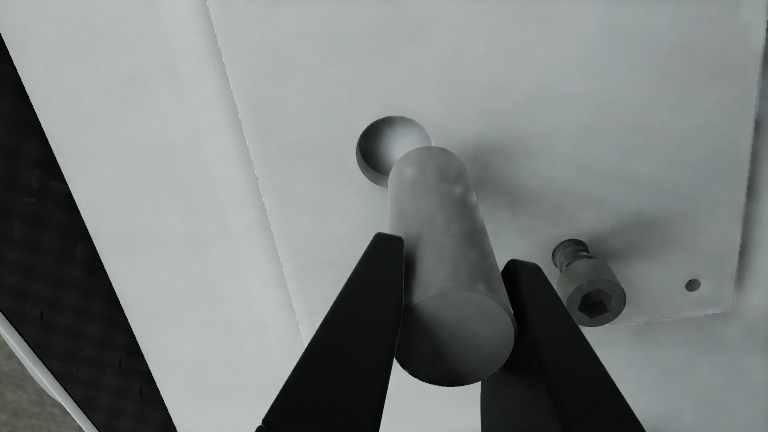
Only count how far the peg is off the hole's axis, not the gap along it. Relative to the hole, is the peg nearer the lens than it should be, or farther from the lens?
Farther

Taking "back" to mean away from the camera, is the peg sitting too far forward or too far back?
too far back

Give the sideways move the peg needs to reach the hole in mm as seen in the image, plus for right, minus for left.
-7 mm

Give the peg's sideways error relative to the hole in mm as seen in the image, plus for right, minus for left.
+7 mm
